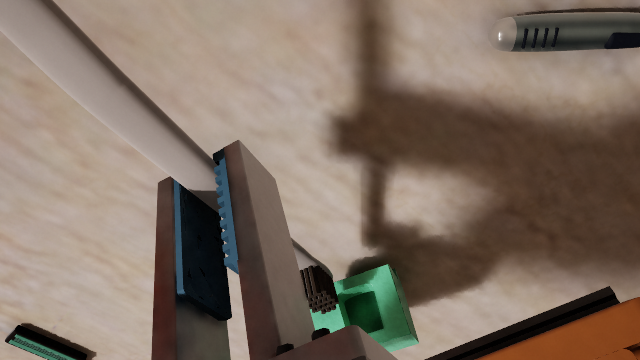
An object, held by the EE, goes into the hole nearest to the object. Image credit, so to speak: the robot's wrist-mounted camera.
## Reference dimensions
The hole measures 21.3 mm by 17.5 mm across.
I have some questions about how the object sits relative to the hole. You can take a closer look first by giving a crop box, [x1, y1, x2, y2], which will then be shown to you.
[240, 170, 430, 360]
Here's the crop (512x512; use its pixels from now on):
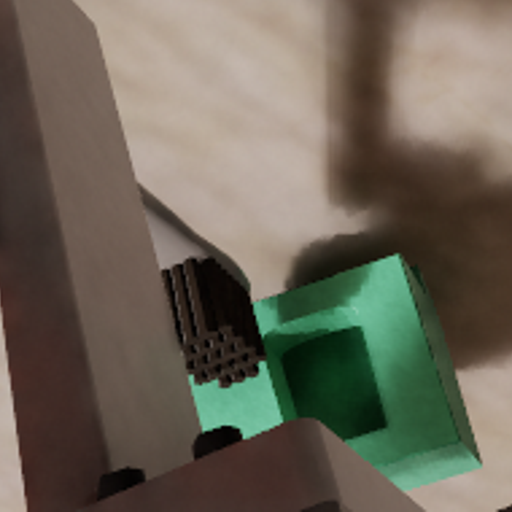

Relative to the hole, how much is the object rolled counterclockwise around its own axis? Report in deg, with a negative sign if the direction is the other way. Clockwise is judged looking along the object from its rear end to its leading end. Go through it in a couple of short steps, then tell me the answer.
Across its leading end, its midline runs from x=213, y=347 to x=256, y=330
Matched to the hole, that would run from x=213, y=347 to x=256, y=331
So it's rolled about 2° counterclockwise
Final answer: 2

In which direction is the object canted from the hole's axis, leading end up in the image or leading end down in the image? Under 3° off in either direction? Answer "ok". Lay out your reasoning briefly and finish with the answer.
Leading end at x=235, y=339
20 mm back along its center line: x=181, y=292
If it were straight, that would be at x=196, y=308
The difference has a component of 18.0 px up in the image
At about 6.51 px/mm, that's 18.0 / 6.51 = 2.8 mm
Its rear end leans asin(2.8 / 20) = 8° that way, so its leading end points down in the image
Final answer: Down

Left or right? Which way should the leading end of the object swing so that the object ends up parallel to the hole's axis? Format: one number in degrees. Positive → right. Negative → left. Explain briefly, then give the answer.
Leading end at x=235, y=339
20 mm back along its center line: x=181, y=292
If it were straight, that would be at x=196, y=308
The difference has a component of 15.9 px left
At about 6.27 px/mm, that's 15.9 / 6.27 = 2.5 mm
Its rear end leans asin(2.5 / 20) = 7° that way, so its leading end points right
Final answer: -7

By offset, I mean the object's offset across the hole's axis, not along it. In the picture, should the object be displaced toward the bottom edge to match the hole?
Yes

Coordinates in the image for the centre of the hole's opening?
x=322, y=377

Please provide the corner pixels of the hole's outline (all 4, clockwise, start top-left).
x=257, y=332, x=354, y=299, x=392, y=426, x=289, y=458

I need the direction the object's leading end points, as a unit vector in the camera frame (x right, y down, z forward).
[0.42, 0.54, 0.73]

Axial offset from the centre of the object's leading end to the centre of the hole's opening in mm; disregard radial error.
6.6 mm

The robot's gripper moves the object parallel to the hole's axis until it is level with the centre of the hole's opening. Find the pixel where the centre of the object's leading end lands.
x=246, y=348

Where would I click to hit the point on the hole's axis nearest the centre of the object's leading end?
x=312, y=369

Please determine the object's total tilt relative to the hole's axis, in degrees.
11°
